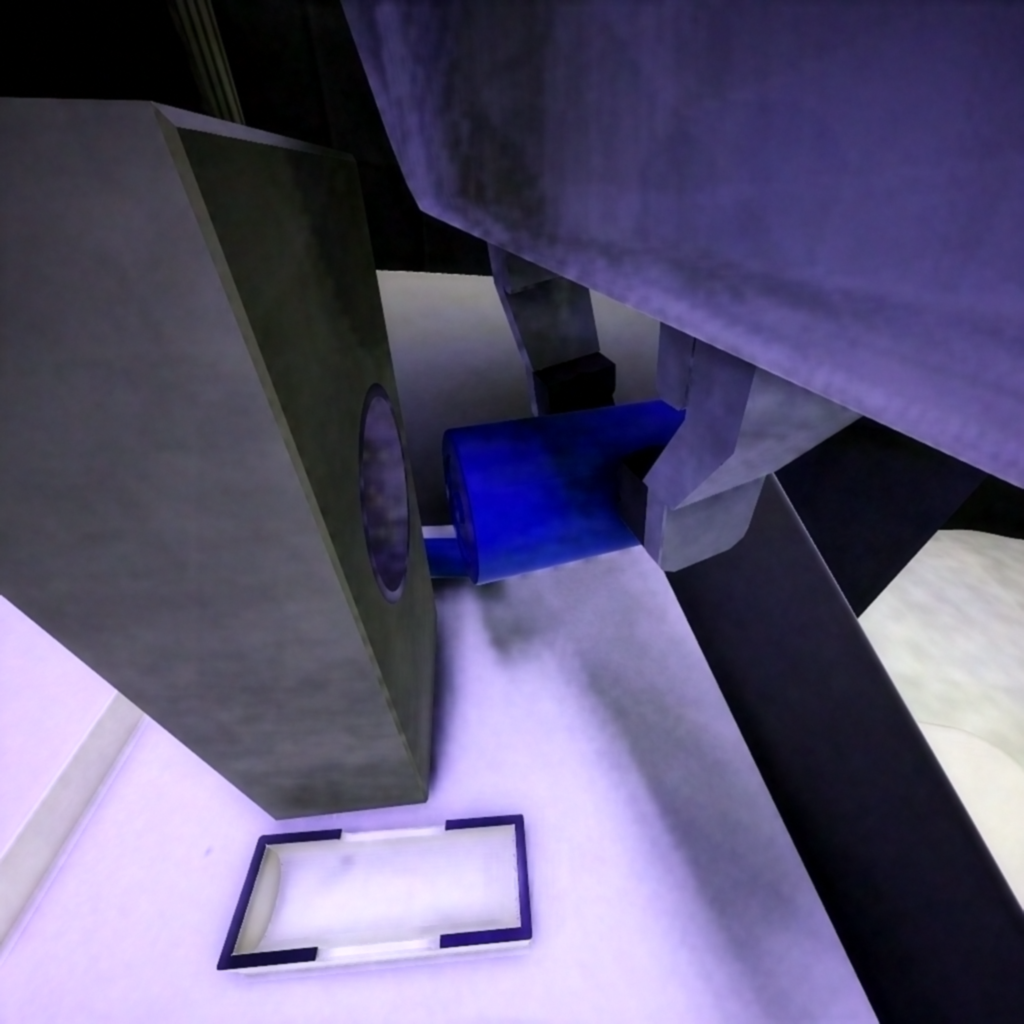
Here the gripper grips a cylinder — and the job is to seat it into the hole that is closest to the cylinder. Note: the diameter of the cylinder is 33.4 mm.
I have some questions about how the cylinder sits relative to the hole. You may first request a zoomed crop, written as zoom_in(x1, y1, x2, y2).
zoom_in(260, 200, 730, 670)
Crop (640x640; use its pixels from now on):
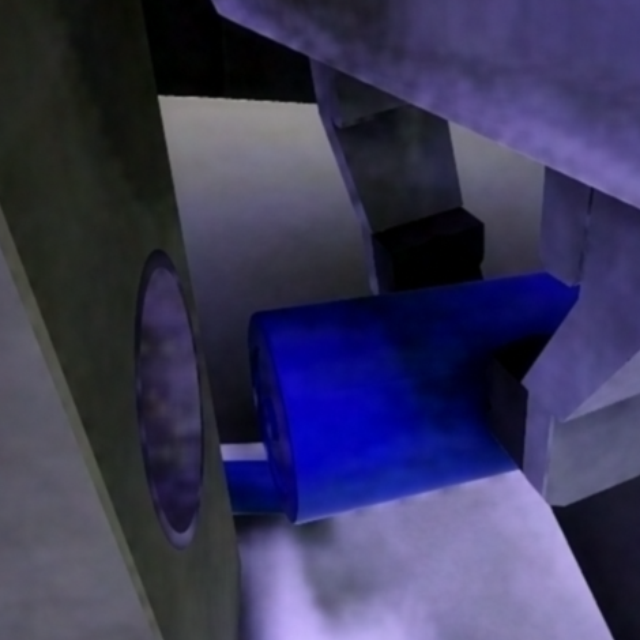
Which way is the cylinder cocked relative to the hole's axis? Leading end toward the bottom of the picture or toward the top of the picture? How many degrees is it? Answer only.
Down, 7.4°
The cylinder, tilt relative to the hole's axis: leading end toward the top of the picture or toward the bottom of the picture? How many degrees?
Down, 7.4°
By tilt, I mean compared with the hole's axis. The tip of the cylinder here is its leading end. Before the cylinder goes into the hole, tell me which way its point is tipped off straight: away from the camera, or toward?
Toward
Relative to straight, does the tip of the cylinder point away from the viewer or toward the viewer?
toward
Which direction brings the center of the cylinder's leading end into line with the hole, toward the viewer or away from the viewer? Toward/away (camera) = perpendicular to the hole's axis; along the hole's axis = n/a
Toward
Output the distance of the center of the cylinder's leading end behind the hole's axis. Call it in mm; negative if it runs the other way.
+9.2
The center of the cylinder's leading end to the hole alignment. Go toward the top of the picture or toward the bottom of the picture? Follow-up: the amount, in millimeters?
Up, 3.5 mm
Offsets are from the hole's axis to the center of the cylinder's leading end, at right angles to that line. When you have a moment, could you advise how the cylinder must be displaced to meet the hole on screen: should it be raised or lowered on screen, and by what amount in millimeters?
Raised, 3.5 mm
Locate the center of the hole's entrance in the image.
[177, 402]
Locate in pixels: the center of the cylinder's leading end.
[267, 421]
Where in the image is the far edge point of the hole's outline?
[200, 403]
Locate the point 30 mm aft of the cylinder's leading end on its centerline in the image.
[440, 387]
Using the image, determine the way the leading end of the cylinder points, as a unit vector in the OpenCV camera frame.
[-0.95, 0.19, -0.25]
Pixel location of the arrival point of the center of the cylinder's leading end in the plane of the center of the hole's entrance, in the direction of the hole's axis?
[191, 425]
